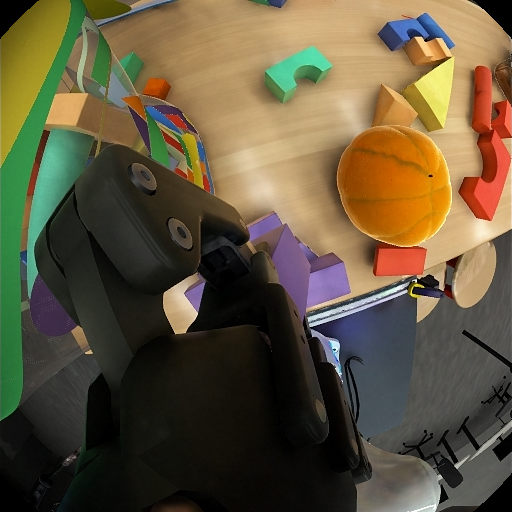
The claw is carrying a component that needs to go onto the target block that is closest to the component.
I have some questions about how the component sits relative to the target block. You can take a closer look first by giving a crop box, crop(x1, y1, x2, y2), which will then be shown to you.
crop(190, 170, 370, 350)
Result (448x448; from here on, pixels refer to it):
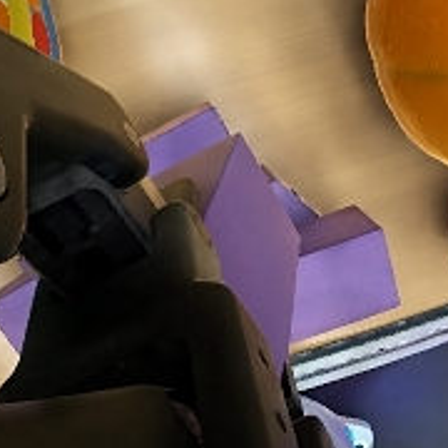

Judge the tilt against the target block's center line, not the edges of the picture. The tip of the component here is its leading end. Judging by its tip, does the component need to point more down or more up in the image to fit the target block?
down

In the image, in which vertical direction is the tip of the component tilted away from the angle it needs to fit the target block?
Up

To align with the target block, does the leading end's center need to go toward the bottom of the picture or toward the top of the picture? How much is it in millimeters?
1.2 mm down

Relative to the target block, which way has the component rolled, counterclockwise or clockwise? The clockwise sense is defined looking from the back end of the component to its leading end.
Counterclockwise

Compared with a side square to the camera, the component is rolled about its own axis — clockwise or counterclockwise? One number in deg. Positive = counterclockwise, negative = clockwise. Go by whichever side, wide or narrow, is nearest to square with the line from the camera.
-33

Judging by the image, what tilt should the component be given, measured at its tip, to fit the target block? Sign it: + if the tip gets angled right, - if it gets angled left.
-14°

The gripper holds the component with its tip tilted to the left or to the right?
The tip is tilted to the right.

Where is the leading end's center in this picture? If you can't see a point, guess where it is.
x=163, y=235

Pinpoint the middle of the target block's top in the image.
x=159, y=183

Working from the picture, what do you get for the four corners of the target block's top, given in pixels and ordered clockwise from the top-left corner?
x=64, y=188, x=214, y=104, x=255, y=179, x=107, y=258

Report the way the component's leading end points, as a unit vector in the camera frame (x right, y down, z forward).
[0.25, -0.43, 0.87]

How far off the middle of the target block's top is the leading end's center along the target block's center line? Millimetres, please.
Unclear from nearly end-on: probably 75 to 101 mm. A look from the side would settle it.

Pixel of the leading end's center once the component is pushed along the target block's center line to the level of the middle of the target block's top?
x=165, y=180
